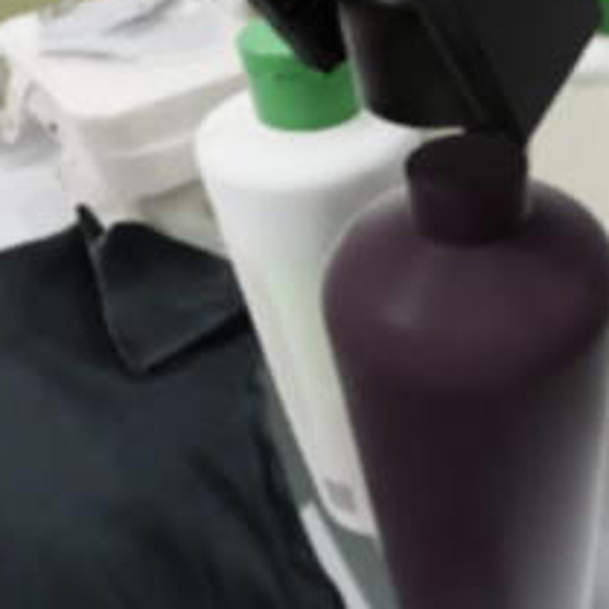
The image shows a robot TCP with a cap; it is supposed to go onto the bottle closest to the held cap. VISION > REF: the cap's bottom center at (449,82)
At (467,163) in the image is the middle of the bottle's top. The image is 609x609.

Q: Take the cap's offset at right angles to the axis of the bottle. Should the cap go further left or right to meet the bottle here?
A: right
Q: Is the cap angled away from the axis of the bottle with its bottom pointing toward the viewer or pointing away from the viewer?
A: away
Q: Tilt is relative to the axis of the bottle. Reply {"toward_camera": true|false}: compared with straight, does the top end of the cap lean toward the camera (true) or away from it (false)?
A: {"toward_camera": true}
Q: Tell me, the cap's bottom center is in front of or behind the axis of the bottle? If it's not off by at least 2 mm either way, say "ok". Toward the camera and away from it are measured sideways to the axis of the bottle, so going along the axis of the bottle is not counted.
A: ok
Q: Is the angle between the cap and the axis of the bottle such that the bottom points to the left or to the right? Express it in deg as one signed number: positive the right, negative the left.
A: 2
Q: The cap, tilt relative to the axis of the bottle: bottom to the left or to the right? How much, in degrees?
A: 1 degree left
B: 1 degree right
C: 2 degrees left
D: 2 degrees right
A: D
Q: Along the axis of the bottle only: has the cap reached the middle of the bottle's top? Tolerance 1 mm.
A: no
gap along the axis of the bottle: 19 mm
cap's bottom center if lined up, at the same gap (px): (460,81)
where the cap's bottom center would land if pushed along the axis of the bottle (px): (456,164)
